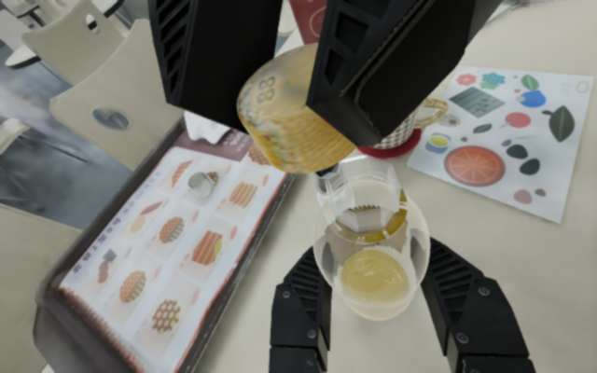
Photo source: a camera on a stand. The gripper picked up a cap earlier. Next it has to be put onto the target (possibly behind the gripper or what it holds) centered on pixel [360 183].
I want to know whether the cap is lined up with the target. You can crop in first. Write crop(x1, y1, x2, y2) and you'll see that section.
crop(170, 60, 420, 310)
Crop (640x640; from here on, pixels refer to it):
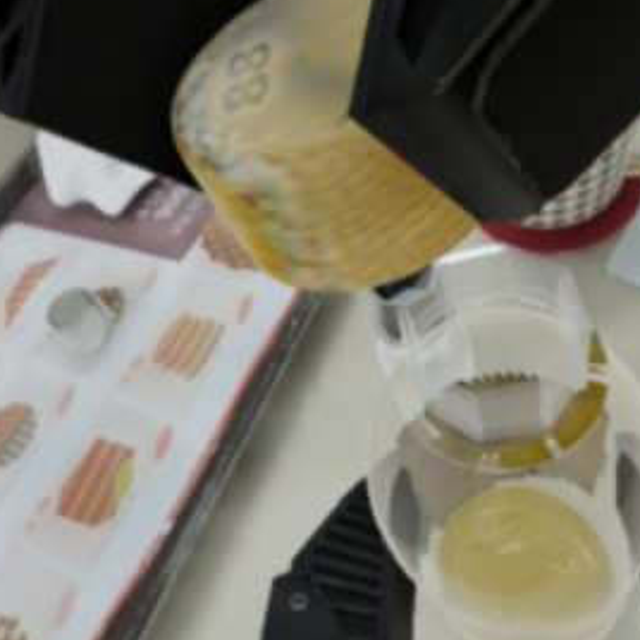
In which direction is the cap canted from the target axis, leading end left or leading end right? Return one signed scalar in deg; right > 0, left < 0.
4
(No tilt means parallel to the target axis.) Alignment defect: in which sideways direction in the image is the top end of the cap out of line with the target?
Left
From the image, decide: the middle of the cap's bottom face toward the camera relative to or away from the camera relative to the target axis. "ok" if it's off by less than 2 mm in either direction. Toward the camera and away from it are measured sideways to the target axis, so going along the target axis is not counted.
Away
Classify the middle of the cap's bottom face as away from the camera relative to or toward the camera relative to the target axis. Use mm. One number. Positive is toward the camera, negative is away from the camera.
-5.7
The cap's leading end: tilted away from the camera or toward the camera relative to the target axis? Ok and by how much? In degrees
2° toward
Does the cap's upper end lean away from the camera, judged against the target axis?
Yes
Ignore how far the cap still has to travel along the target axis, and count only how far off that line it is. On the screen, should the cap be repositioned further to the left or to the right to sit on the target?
It should be repositioned further to the right.
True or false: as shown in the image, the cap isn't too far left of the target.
False
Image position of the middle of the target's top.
x=487, y=315
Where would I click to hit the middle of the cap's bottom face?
x=366, y=181
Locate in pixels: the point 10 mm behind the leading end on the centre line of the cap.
x=335, y=108
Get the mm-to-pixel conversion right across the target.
7.7
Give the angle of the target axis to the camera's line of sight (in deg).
32
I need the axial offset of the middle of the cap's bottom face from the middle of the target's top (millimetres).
23.7
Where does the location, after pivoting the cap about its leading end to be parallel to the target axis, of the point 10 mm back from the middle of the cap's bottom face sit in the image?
x=343, y=108
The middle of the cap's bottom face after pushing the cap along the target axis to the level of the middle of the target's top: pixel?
x=404, y=299
